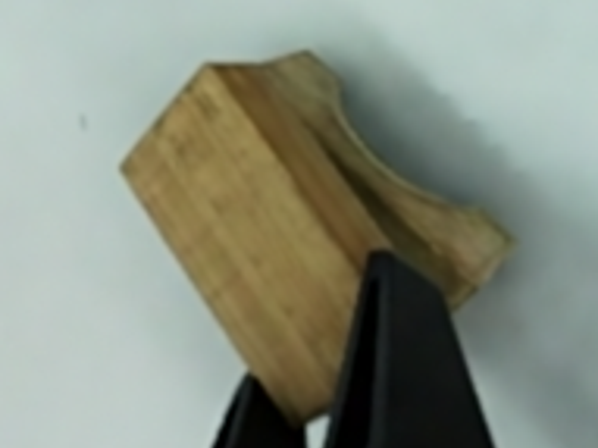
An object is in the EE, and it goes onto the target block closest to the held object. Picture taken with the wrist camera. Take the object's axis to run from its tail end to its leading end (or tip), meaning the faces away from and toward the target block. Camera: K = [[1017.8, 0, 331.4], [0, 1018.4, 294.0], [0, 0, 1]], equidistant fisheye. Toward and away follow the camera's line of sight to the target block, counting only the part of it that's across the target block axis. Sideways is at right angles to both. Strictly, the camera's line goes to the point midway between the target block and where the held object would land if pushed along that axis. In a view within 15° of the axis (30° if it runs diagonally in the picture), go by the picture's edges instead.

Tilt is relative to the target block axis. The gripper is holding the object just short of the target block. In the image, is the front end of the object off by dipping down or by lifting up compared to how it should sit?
down
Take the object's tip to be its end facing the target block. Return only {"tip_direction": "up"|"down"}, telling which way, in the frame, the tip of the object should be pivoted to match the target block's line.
{"tip_direction": "up"}
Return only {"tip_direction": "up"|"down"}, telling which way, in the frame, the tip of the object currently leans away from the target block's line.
{"tip_direction": "down"}
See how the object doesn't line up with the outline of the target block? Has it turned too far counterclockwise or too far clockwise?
clockwise
